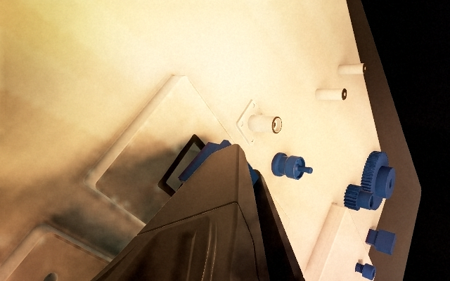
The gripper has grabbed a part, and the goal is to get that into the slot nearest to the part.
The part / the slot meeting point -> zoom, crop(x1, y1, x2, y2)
crop(130, 100, 250, 220)
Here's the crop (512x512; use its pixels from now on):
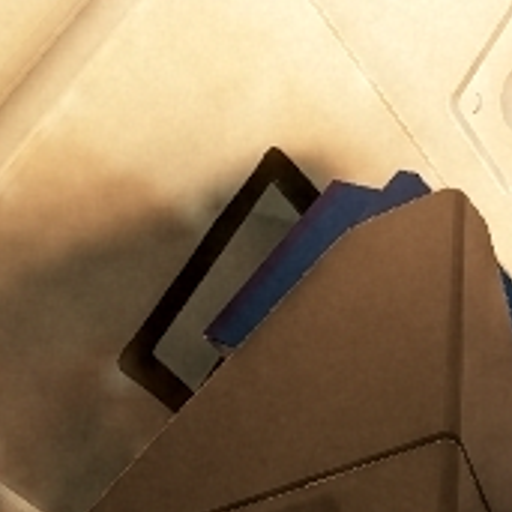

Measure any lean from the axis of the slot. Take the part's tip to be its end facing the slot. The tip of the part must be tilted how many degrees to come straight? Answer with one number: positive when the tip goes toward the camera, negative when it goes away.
+8°

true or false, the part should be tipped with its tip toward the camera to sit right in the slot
true

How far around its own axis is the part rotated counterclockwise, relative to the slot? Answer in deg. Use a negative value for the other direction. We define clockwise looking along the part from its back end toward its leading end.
-3

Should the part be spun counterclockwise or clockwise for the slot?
Counterclockwise

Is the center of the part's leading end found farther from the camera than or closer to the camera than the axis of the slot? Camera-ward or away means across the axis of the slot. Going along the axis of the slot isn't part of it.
Farther

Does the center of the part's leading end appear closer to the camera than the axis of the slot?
No

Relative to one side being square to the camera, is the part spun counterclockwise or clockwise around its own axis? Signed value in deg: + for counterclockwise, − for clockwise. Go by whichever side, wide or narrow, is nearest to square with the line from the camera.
-25

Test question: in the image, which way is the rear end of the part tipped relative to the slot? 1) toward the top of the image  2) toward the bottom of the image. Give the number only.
2

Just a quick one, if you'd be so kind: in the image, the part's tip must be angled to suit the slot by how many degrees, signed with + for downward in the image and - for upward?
+3°
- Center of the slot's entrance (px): (237,286)
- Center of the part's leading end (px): (291,278)
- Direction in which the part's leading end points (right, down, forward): [-0.62, -0.12, 0.78]
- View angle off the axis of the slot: 41°
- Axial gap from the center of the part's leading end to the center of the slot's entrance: 4.6 mm
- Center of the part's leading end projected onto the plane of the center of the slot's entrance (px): (257,269)
